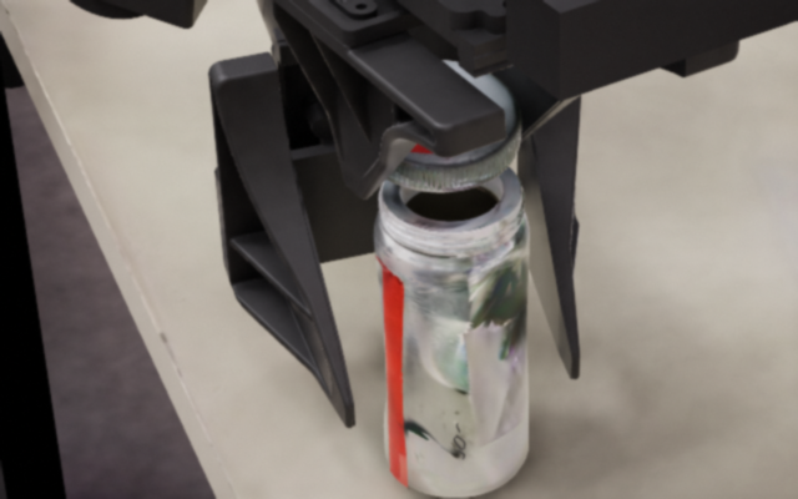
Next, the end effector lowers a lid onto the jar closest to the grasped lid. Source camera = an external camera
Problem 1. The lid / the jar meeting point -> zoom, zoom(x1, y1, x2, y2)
zoom(300, 40, 560, 300)
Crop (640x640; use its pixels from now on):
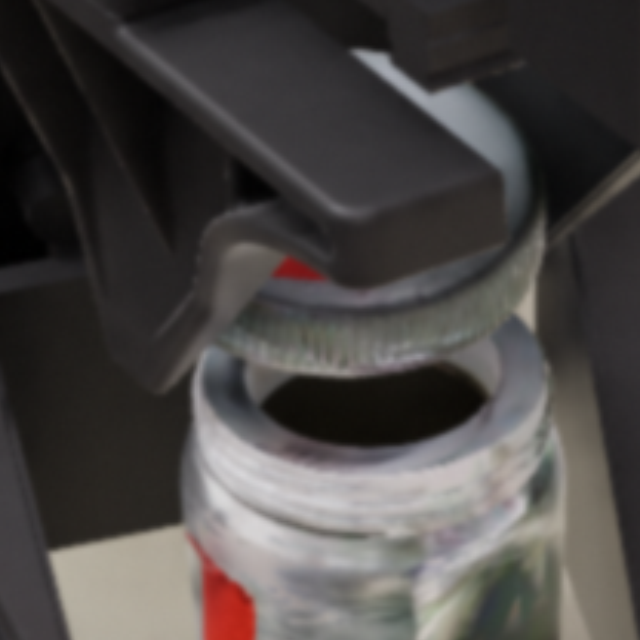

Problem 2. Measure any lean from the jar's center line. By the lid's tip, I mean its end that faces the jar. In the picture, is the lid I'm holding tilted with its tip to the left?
Yes

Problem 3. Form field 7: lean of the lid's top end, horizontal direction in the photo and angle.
Right, 3°
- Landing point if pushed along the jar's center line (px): (339, 333)

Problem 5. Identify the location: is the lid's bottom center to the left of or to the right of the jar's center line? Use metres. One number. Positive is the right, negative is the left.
-0.0041

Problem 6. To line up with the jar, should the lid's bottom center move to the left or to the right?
Right

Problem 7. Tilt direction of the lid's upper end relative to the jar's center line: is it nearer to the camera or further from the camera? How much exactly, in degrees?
Nearer, 6 deg
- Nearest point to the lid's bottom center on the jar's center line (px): (370, 275)
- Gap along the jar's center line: 0.0150 m
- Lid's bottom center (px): (337, 239)
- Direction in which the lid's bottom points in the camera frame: [-0.02, 0.71, 0.70]

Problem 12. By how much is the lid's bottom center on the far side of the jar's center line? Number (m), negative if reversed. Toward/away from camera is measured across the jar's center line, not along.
0.0079

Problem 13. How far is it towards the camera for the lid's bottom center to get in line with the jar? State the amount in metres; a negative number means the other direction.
0.0079
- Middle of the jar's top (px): (372, 369)
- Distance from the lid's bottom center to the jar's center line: 0.0089 m
